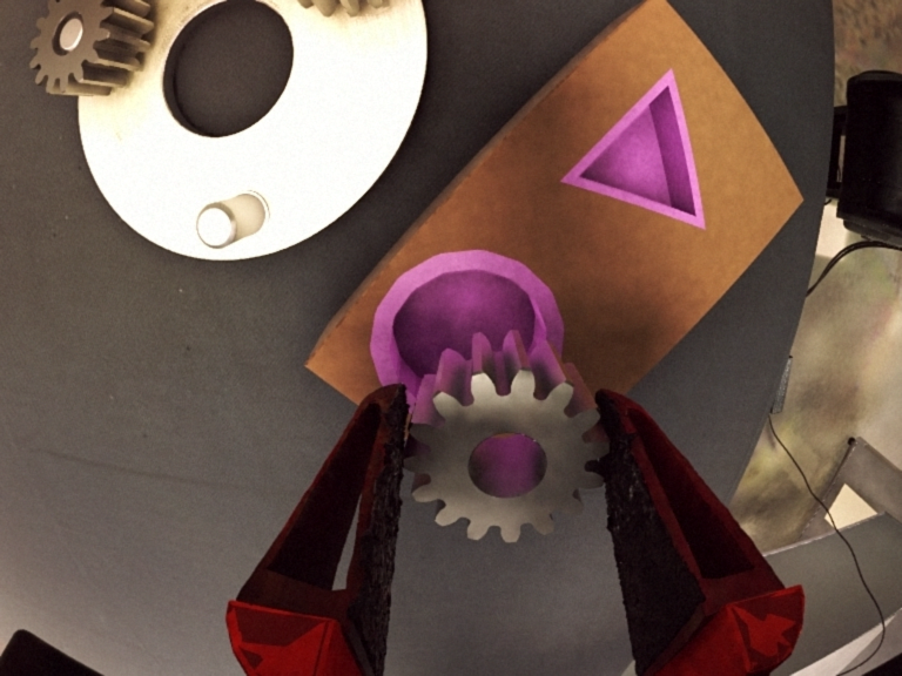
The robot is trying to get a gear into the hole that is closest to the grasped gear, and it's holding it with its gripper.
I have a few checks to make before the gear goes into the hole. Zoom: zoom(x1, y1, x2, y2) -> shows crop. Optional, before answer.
zoom(280, 230, 640, 590)
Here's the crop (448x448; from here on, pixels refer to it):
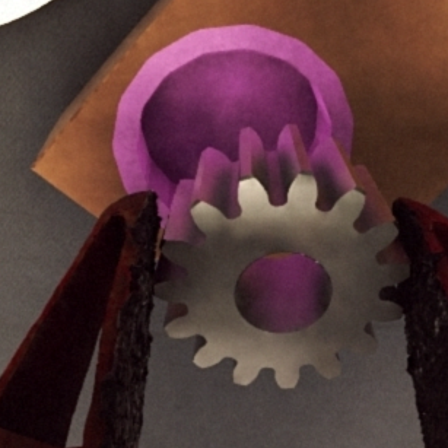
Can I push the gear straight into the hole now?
No. Tilt the gear's back end 4.0° right and 6.7° away from the camera, pivoting on its leading end. Shift the gear 4 mm left and 8 mm toward the camera. Then push it straight in.
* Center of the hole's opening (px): (235,145)
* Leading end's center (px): (275,224)
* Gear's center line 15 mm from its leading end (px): (280,262)
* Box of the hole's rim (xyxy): [135, 49, 330, 228]
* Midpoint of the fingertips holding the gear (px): (275,227)
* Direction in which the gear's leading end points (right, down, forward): [0.05, -0.29, 0.96]
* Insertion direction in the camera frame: [-0.05, -0.38, 0.92]
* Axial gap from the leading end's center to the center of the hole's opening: 24 mm
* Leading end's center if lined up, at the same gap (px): (245,196)
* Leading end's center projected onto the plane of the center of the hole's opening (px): (260,171)
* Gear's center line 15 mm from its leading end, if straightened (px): (287,269)
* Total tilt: 7.8°
